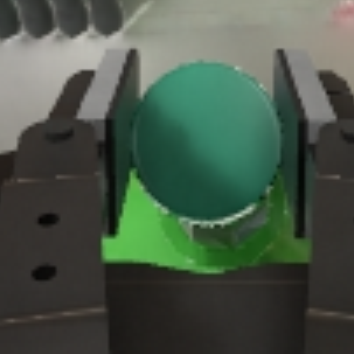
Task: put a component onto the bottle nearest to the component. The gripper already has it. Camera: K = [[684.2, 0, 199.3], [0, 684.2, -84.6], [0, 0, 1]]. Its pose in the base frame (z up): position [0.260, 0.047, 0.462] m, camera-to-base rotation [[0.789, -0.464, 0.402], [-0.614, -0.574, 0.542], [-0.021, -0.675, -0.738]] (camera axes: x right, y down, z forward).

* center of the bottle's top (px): [220, 176]
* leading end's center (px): [206, 147]
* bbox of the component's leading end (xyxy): [133, 74, 278, 226]
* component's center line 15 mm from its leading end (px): [206, 137]
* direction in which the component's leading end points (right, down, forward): [0.01, 0.43, 0.91]
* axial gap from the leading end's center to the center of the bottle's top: 22 mm
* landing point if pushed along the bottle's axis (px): [207, 186]
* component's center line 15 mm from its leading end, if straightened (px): [205, 115]
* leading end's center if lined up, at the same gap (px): [221, 136]
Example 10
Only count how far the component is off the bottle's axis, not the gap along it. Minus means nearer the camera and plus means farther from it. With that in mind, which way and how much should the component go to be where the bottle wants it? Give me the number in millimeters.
+2 mm
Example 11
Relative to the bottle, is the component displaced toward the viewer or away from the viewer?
Toward the viewer
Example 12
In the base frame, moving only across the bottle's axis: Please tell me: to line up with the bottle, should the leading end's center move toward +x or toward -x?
+x
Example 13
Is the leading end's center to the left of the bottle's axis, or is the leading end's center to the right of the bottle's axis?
left
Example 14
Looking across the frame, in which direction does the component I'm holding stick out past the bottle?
To the left.
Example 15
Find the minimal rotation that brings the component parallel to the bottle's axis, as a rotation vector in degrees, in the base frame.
[-14, 10, 0]
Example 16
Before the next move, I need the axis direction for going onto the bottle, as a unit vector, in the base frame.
[0.00, 0.00, -1.00]
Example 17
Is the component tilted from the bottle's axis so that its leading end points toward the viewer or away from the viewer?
away
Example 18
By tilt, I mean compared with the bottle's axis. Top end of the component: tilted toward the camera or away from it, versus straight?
Toward
